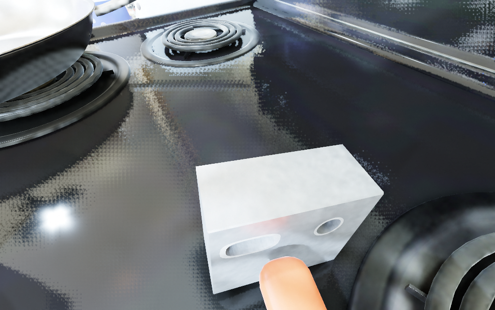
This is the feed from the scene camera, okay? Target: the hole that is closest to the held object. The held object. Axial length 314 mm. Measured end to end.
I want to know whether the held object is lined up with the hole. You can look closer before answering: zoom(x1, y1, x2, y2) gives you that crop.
zoom(180, 160, 330, 310)
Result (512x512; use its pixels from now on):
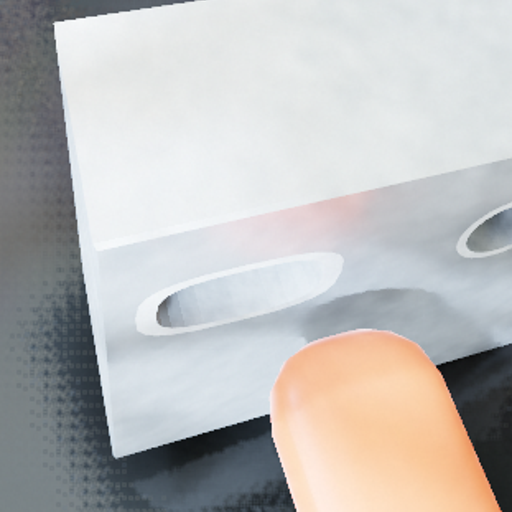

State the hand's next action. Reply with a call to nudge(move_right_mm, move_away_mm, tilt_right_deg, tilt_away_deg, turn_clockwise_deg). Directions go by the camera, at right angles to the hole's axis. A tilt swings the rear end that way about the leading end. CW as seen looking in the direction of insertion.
nudge(-7.2, -2.8, 0, 1, 0)

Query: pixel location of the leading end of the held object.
[334, 343]

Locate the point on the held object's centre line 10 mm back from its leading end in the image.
[375, 451]

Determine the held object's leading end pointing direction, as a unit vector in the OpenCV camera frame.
[-0.28, -0.66, 0.70]

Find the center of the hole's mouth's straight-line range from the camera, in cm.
8.7 cm

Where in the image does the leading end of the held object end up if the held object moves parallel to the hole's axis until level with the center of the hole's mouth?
[311, 280]

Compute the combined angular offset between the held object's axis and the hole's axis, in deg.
1
